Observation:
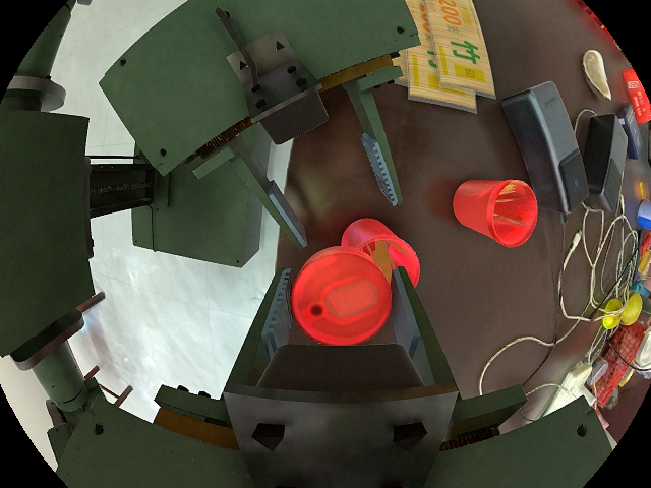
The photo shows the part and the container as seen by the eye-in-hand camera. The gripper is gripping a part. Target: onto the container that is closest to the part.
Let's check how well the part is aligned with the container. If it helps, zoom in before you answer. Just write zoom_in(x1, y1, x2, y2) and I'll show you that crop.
zoom_in(230, 150, 480, 400)
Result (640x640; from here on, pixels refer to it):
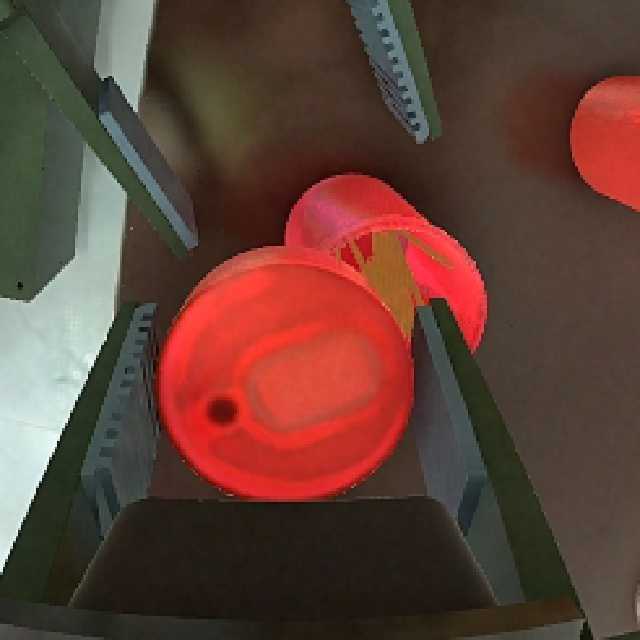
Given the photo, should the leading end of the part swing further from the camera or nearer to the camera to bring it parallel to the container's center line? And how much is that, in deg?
Nearer, 9°
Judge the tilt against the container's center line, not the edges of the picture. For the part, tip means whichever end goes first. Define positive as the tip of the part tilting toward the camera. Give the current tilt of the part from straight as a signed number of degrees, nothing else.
-9
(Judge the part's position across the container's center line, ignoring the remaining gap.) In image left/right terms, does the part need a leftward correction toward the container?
No
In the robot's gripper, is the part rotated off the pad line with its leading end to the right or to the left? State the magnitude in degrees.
0°
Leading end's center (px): (284, 358)
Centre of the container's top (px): (392, 320)
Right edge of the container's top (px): (485, 291)
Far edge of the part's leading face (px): (313, 457)
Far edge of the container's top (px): (411, 404)
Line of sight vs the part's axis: 17°
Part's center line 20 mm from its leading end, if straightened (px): (287, 402)
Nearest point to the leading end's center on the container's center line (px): (399, 334)
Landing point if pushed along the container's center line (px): (283, 343)
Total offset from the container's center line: 26.5 mm
